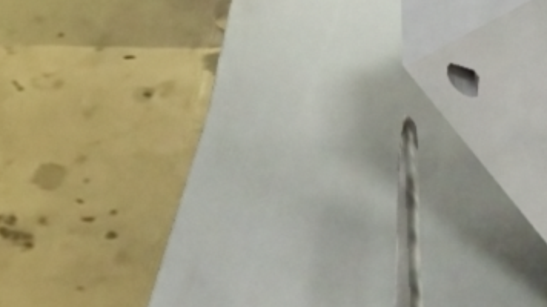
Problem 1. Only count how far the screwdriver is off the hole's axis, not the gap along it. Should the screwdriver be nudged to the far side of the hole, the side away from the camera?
Yes

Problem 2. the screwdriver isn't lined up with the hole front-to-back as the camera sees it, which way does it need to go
back, away from the camera

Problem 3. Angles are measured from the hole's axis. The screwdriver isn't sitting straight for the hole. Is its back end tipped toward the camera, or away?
Toward

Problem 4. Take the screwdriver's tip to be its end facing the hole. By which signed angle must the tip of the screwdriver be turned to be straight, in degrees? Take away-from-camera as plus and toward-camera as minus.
-2.7°

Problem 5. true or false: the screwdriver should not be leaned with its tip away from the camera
true

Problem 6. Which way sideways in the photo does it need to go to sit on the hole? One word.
right

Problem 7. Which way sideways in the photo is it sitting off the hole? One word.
left

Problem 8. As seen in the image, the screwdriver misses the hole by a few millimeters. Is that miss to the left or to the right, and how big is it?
To the left, 9.0 mm
